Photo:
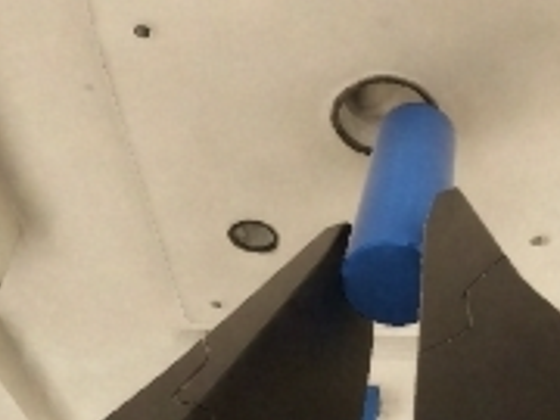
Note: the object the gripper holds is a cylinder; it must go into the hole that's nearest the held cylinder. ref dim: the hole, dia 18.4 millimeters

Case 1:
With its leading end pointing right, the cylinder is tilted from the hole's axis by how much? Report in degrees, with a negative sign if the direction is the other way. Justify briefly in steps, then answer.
Leading end at (416, 138)
30 mm back along its center line: (404, 217)
If it were straight, that would be at (417, 256)
The difference has a component of 14.2 px left
At about 5.87 px/mm, that's 14.2 / 5.87 = 2.4 mm
Its rear end leans asin(2.4 / 30) = 5° that way, so its leading end points right
So: 5
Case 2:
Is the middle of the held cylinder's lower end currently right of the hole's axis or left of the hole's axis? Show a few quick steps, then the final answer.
Leading end at (416, 138), hole at (385, 118)
Gap along the axis ≈ 5.6 mm
Pushed straight in, it lands at (416, 119)
Its miss has a component of 31.1 px right
Scale that way ≈ 4.92 px/mm
Offset = 31.1 / 4.92 = 6.3 mm
So: Right
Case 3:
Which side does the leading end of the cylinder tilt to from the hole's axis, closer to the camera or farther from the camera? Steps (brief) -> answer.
Leading end at (416, 138)
30 mm back along its center line: (404, 217)
If it were straight, that would be at (417, 256)
The difference has a component of 32.9 px closer to the camera
At about 3.8 px/mm, that's 32.9 / 3.8 = 8.7 mm
Its rear end leans asin(8.7 / 30) = 17° that way, so its leading end points farther from the camera
So: Farther
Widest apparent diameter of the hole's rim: 91 px
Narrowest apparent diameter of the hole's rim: 68 px
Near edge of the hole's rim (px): (384, 82)
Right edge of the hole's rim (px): (431, 118)
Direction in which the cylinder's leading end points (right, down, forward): [0.21, -0.53, 0.82]
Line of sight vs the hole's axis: 42°
